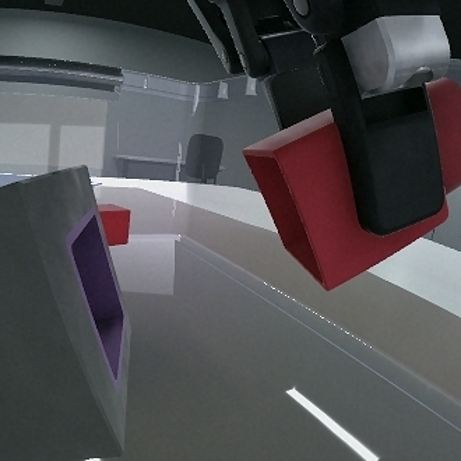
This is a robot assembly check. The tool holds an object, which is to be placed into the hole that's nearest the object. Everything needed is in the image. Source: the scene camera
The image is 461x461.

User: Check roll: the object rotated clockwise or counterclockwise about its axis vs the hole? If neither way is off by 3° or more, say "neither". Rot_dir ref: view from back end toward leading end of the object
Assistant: neither
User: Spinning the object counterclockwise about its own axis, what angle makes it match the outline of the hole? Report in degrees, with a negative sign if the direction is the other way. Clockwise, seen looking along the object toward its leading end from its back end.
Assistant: +1.5
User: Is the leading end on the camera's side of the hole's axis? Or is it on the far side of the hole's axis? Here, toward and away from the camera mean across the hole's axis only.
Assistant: camera's side
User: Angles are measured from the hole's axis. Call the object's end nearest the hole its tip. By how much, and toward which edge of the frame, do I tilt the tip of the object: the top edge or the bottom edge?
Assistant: 13.1° toward the top edge
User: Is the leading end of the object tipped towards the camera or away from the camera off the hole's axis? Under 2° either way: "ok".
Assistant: away
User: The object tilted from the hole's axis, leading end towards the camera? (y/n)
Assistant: no
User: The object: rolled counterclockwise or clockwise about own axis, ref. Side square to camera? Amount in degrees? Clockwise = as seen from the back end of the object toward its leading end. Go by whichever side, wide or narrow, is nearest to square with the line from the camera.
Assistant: counterclockwise, 17.7°
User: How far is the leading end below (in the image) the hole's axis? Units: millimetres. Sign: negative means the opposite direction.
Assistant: -9
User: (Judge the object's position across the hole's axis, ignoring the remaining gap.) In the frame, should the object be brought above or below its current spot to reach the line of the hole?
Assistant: Below
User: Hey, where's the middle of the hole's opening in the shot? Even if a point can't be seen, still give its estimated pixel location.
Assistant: (103, 289)
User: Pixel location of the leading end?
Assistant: (281, 212)
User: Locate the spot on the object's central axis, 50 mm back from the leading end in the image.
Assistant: (428, 135)
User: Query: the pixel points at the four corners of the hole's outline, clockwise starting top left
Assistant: (95, 213), (123, 315), (116, 383), (70, 246)
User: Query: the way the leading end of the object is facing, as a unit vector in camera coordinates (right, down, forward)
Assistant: [-0.88, 0.44, 0.21]
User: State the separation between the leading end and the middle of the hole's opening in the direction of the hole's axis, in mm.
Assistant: 46 mm
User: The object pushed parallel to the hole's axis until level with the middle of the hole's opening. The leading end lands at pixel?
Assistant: (89, 255)
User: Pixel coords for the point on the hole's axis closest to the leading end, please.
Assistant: (280, 249)
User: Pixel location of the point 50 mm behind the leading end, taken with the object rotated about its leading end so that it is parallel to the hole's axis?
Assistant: (426, 181)
